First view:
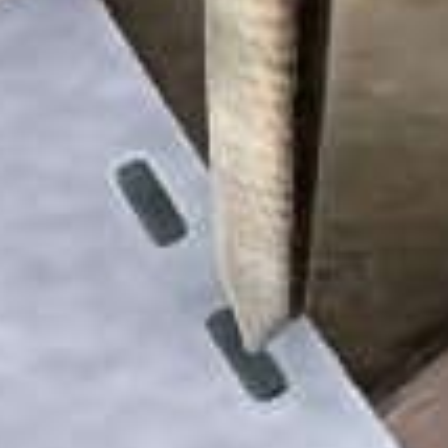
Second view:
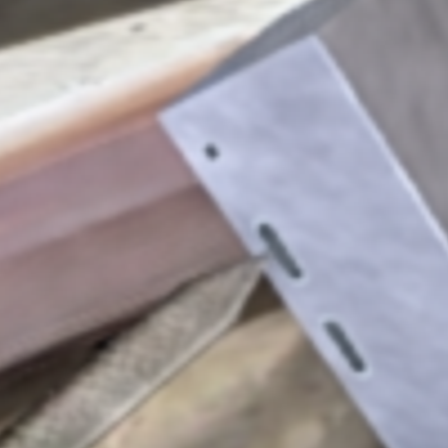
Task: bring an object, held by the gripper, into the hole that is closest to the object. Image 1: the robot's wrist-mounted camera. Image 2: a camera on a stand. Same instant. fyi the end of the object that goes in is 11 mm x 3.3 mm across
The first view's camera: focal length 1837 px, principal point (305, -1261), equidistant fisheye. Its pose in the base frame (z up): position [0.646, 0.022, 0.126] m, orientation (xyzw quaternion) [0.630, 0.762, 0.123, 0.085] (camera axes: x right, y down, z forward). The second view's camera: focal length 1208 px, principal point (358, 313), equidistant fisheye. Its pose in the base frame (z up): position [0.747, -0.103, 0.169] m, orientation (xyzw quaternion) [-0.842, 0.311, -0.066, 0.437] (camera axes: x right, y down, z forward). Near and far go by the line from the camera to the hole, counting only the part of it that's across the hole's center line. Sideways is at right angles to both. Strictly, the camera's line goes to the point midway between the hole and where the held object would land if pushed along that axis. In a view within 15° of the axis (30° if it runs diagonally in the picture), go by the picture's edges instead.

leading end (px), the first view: (258, 346)
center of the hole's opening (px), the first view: (246, 353)
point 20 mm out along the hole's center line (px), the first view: (190, 274)
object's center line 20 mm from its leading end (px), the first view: (262, 243)
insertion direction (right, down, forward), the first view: [0.21, 0.93, 0.29]
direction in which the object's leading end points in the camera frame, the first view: [-0.03, 0.98, 0.19]
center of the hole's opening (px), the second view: (280, 252)
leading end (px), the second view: (267, 256)
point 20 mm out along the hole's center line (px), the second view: (213, 321)
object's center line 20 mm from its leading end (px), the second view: (182, 327)
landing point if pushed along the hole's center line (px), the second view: (272, 250)
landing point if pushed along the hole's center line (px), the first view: (262, 352)
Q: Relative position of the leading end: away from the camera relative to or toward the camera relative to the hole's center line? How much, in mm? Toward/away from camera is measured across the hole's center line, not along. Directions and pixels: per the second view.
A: 1.1 mm away
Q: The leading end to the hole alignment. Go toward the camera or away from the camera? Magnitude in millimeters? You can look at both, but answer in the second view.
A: 1.1 mm toward
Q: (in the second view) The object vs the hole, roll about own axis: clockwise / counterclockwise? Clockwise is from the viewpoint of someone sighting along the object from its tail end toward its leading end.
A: counterclockwise
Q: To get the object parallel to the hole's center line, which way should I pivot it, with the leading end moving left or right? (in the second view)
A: left
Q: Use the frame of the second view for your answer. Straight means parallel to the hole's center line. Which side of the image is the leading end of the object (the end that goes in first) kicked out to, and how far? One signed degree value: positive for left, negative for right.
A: -6°
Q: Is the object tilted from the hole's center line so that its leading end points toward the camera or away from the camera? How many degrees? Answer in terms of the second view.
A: 14° toward
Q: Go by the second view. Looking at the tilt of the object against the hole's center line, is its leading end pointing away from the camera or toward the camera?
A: toward
